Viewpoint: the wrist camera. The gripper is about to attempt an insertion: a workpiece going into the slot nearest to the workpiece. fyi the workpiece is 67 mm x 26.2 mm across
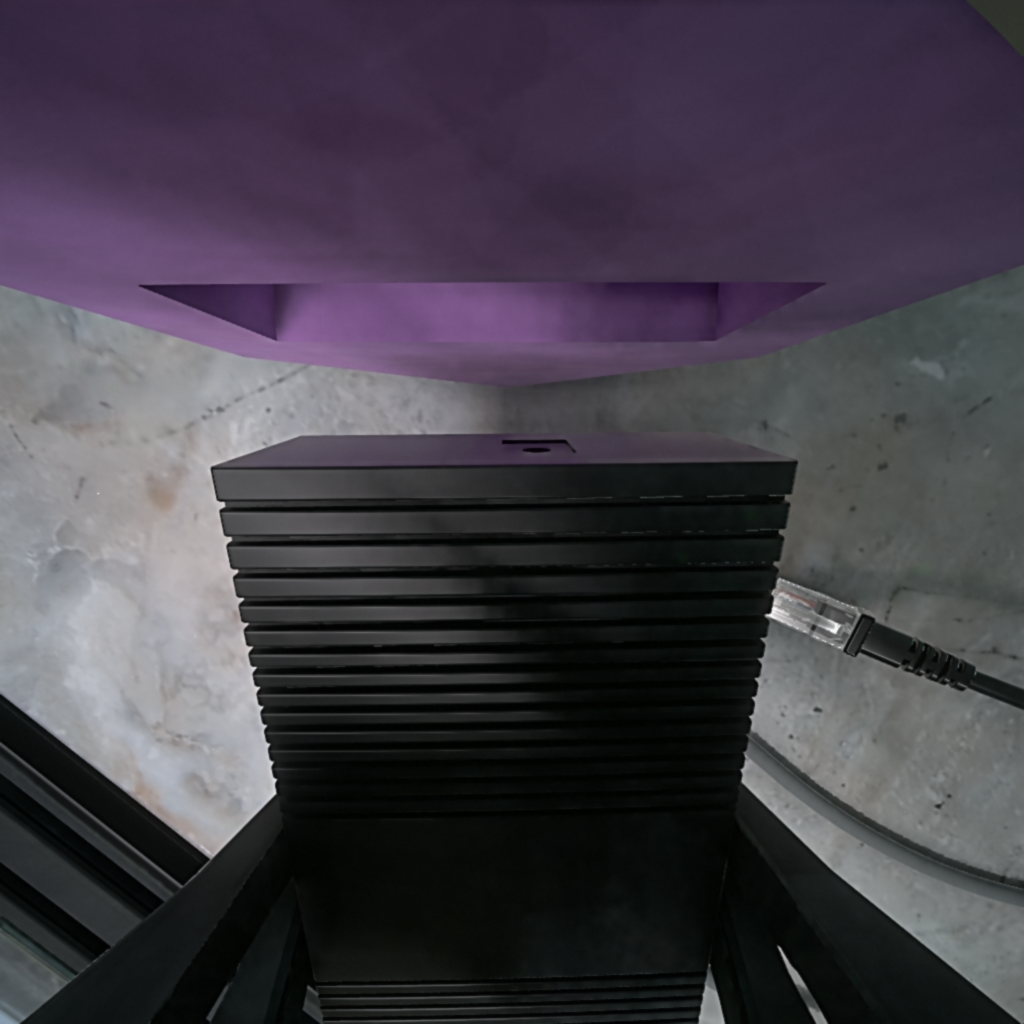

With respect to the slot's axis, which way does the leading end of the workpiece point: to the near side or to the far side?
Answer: Near side

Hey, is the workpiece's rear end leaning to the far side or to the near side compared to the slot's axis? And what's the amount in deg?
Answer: Far side, 8 degrees
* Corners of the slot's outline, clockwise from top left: (132, 283), (831, 281), (713, 342), (279, 342)
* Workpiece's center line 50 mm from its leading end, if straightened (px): (505, 771)
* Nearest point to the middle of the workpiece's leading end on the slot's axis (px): (487, 446)

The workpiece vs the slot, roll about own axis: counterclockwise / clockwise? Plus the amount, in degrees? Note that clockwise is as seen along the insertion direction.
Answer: Clockwise, 2 degrees

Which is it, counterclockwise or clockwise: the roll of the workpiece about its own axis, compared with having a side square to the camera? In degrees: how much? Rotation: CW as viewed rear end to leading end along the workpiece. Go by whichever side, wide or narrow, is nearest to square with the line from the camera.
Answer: 0 degrees
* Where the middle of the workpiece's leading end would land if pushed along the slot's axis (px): (506, 322)

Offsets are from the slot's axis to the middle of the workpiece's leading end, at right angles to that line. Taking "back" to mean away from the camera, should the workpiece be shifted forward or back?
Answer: forward

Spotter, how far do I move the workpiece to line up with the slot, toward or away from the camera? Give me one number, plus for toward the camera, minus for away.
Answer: +1.5 mm
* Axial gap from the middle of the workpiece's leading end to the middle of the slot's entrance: 16.3 mm
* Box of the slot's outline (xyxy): [132, 281, 831, 342]
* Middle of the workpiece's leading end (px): (506, 445)
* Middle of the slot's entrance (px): (487, 319)
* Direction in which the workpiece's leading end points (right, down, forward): [-0.01, -0.95, -0.30]
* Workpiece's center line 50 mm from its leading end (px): (509, 737)
